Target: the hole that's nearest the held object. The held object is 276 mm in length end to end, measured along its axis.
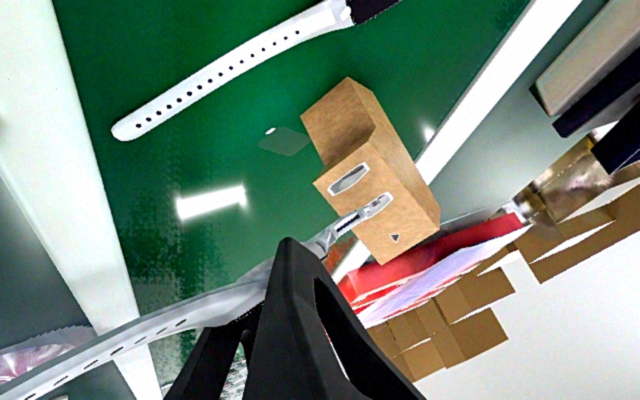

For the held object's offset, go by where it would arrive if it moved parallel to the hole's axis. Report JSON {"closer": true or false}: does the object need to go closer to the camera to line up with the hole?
{"closer": false}
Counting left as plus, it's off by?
2.9 mm
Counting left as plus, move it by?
-2.9 mm
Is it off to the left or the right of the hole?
left
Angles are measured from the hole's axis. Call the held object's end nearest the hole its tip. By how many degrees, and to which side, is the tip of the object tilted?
9° to the right
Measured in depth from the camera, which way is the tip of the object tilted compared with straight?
Away from the camera
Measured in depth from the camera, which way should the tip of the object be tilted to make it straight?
Toward the camera
